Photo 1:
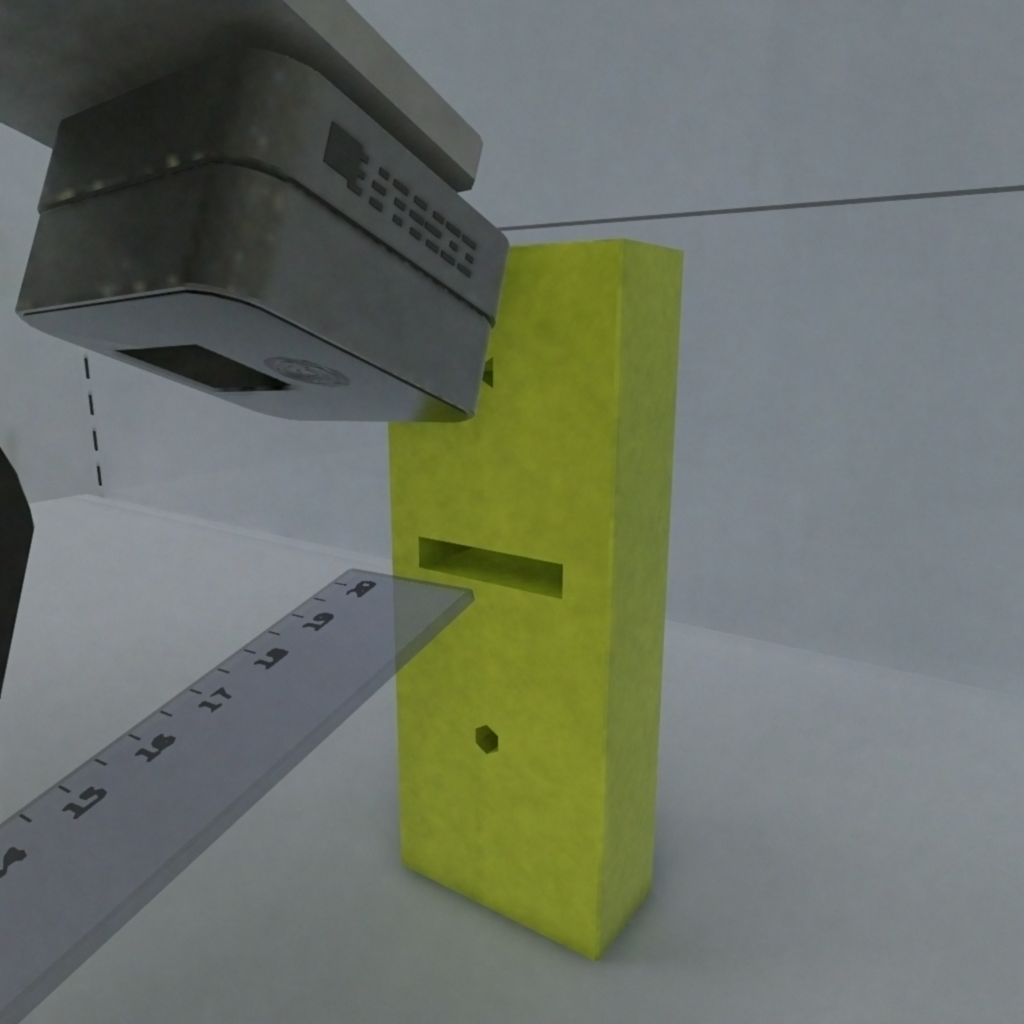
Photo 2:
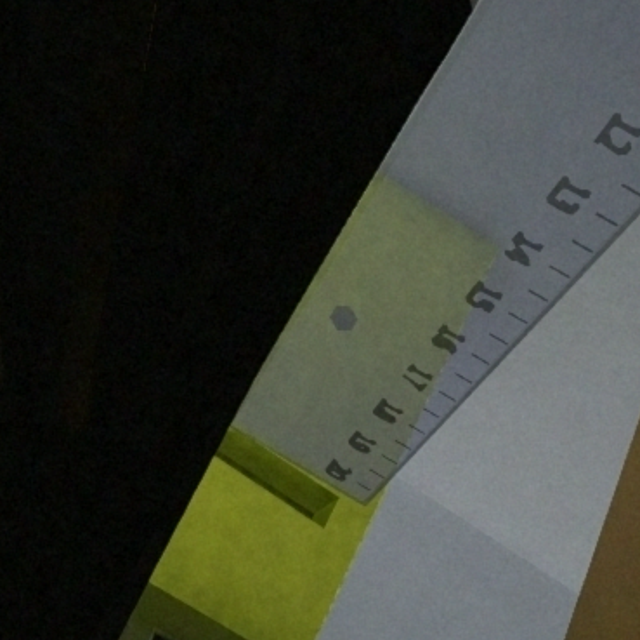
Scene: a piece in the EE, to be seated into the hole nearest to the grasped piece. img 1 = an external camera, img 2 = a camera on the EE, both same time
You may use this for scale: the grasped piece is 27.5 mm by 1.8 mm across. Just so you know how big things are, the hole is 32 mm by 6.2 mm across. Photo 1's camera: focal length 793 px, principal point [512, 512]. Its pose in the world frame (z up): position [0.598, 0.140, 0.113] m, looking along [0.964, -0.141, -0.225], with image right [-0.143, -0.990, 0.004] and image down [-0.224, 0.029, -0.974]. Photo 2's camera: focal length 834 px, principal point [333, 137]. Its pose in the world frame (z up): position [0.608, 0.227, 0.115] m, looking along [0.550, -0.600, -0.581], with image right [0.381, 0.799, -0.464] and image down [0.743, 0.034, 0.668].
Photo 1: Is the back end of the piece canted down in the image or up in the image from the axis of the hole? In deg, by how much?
15° down

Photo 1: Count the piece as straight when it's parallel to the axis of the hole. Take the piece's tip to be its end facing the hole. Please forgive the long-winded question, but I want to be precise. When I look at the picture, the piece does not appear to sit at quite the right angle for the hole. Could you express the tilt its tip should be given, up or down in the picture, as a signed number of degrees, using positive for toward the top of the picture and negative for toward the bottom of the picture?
-15°

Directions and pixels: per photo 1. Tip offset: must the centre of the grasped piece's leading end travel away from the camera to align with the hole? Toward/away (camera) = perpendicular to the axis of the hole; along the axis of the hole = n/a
No

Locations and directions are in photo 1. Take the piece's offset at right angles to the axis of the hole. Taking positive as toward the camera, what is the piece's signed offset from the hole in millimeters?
-3.7 mm

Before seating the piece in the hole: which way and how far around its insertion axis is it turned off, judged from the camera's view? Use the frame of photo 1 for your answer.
counterclockwise 3°

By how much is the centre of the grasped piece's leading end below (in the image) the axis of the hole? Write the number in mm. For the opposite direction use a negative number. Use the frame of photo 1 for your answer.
-2.2

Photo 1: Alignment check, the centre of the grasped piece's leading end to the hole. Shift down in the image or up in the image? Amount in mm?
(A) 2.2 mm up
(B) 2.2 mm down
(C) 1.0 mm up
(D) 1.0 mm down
B

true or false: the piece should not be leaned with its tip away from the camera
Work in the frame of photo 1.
false

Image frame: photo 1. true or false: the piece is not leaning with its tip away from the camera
true
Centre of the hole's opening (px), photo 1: [486, 566]
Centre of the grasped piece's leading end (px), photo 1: [410, 582]
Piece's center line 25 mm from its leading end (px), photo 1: [301, 670]
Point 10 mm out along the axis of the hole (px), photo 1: [451, 580]
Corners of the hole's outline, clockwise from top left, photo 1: [418, 536], [563, 564], [562, 599], [419, 567]
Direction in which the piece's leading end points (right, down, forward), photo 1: [0.54, -0.45, 0.72]
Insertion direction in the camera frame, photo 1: [0.56, -0.18, 0.80]
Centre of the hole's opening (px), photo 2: [259, 464]
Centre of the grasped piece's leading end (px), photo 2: [297, 461]
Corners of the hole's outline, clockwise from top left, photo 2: [197, 403], [339, 497], [324, 528], [178, 431]
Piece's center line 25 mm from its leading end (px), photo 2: [353, 386]
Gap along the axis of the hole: 15.6 mm
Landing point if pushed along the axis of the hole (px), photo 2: [278, 479]
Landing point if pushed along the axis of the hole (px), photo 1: [467, 560]
